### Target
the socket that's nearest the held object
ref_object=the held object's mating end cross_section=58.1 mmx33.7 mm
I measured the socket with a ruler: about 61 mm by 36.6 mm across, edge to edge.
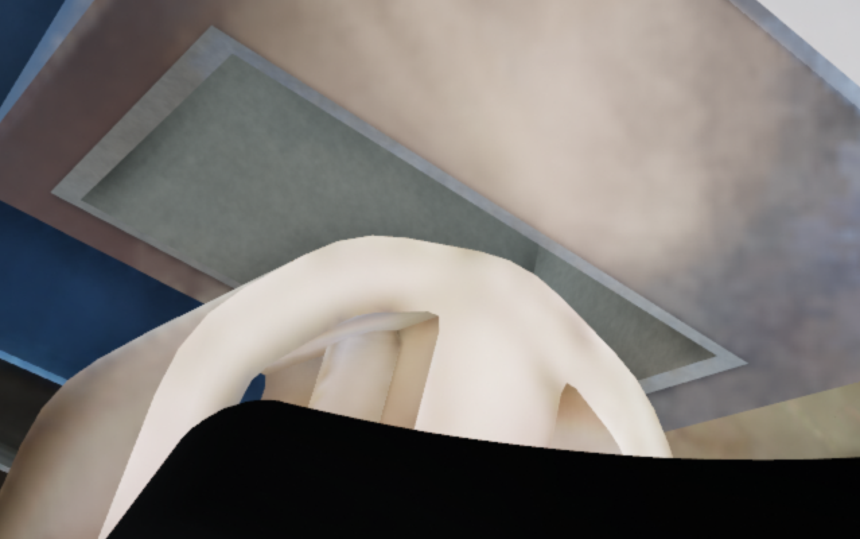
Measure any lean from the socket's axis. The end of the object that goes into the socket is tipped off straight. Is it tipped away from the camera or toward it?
toward
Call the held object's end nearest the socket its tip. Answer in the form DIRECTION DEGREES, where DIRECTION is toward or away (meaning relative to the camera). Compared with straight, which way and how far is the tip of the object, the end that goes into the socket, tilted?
toward 5
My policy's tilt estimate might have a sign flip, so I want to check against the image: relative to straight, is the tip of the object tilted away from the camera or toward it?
The tip is tilted toward the camera.
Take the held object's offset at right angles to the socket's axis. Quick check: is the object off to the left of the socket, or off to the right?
It's off to the right.
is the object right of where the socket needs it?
yes
